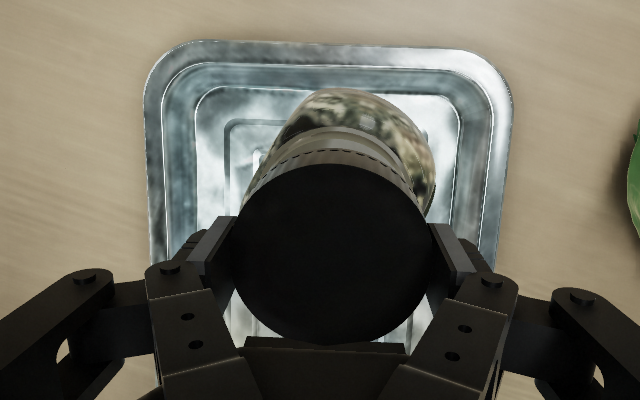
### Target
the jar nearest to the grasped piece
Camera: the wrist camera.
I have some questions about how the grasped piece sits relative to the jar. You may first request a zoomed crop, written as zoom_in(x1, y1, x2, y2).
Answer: zoom_in(210, 80, 510, 380)
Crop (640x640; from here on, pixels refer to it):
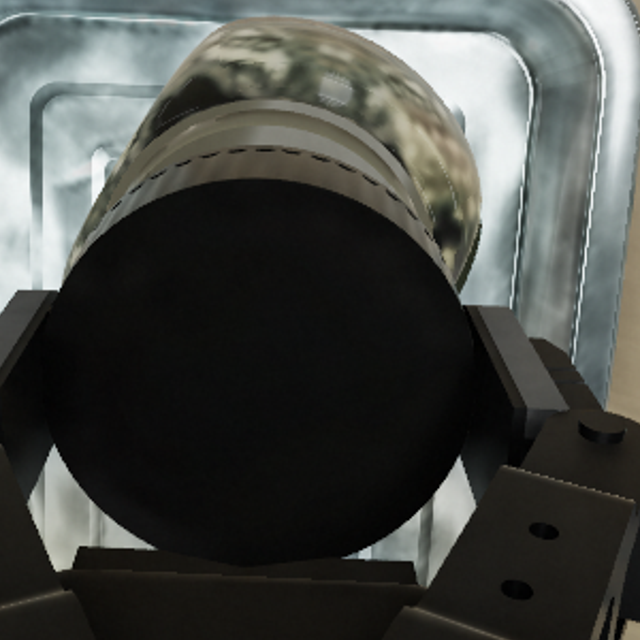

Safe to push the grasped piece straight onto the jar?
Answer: No. Swing the grasped piece's tail end 7.0 deg toward the viewer, pivoting on its leading end. Move the grasped piece 5.6 mm toward the viewer. Then slide it straight on.

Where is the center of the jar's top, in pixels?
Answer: (262, 288)

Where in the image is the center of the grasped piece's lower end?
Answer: (260, 336)

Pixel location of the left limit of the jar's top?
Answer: (100, 276)

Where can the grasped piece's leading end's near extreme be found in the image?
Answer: (273, 144)

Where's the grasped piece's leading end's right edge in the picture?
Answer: (456, 350)

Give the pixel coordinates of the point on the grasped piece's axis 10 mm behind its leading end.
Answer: (258, 362)

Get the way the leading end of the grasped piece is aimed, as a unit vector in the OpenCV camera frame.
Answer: [0.05, -0.33, 0.94]

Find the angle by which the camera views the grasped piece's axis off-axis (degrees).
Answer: 24.0 deg

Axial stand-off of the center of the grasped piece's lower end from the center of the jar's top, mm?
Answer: Can't tell exactly from nearly end-on: roughly 7 to 24 mm. A side view would help.

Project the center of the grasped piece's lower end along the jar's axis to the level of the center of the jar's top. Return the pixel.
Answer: (261, 319)

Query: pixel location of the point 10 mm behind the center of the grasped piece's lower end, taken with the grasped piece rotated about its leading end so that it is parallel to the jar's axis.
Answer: (258, 355)
